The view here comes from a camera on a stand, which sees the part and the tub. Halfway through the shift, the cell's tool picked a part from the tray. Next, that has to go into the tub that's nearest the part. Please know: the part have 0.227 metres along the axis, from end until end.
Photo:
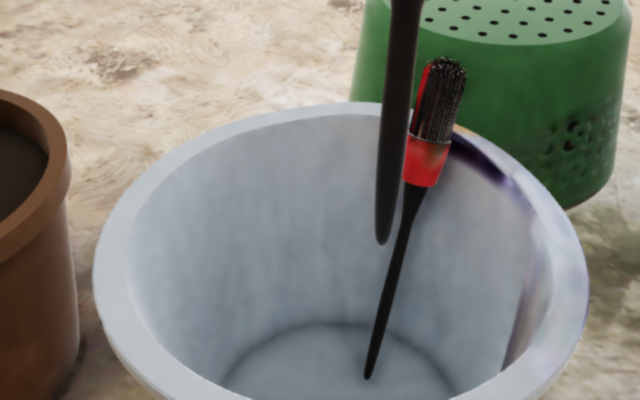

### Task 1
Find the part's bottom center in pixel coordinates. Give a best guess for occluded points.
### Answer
[381, 241]
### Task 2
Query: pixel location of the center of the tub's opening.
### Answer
[342, 238]
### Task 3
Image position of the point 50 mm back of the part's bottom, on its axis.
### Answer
[391, 155]
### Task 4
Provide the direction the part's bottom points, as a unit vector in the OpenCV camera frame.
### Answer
[-0.02, 0.72, 0.70]
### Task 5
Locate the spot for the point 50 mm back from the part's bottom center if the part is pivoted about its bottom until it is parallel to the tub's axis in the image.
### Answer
[387, 147]
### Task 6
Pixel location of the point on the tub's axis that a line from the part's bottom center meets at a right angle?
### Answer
[343, 209]
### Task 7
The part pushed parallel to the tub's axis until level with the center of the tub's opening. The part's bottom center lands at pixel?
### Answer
[379, 271]
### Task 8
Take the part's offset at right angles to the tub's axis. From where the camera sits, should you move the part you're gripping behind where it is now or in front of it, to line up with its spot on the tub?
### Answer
Behind
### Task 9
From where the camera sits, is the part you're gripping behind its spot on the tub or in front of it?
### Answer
In front
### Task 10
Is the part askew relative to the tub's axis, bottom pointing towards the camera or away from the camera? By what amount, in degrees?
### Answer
away, 5.7°
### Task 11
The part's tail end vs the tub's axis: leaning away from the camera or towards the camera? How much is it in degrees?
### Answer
towards, 5.7°
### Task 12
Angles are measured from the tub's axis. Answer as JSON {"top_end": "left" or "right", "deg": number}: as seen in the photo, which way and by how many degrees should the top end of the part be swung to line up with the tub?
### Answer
{"top_end": "left", "deg": 1.6}
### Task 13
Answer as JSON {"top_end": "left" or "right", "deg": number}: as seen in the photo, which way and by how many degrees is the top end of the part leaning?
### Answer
{"top_end": "right", "deg": 1.6}
